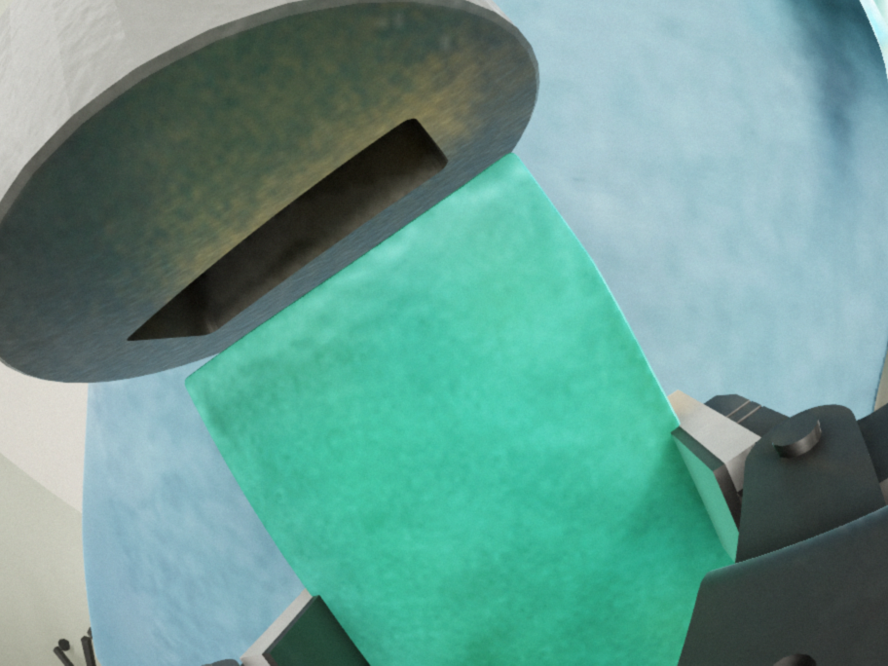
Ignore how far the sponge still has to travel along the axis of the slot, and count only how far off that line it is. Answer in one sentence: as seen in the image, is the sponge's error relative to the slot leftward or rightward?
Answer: Its error is rightward.
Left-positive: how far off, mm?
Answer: -9 mm
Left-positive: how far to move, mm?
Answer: 9 mm
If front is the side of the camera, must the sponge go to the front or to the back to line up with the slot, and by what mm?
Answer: To the back, 5 mm.
